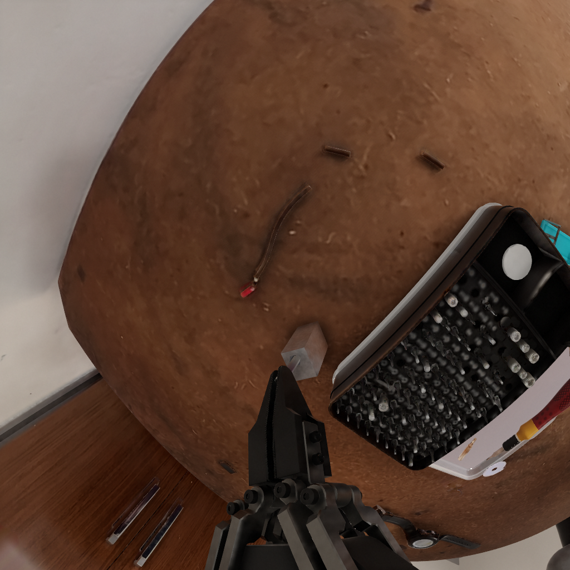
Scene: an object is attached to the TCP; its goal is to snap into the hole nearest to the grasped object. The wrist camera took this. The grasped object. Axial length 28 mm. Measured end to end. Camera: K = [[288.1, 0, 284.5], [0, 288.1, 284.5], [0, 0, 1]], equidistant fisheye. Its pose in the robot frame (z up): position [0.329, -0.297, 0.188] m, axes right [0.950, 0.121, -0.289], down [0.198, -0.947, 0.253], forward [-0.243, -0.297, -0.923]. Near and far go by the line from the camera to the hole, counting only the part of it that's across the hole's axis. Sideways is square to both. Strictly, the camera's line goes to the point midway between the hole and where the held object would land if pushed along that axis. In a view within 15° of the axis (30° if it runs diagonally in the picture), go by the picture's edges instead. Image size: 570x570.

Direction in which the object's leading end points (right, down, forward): [0.34, -0.23, 0.91]
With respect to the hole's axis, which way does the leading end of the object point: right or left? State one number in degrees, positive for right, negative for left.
+3
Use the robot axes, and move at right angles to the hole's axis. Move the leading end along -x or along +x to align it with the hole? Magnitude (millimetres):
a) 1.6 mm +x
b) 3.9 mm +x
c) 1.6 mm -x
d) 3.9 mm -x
c
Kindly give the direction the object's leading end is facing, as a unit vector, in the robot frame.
[0.05, -0.01, -1.00]
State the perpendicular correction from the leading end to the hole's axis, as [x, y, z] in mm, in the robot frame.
[-1.6, -3.8, 0.0]
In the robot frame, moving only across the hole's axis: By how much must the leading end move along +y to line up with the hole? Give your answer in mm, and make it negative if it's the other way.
-3.8
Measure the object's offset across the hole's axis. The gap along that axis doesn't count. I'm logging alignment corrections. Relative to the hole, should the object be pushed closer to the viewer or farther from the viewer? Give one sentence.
It should be pushed farther from the viewer.
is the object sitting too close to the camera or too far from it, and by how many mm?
too close to the camera, 4.1 mm
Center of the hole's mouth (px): (295, 360)
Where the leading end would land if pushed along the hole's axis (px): (298, 356)
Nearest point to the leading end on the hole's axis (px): (293, 362)
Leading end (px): (297, 358)
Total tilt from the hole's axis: 3°
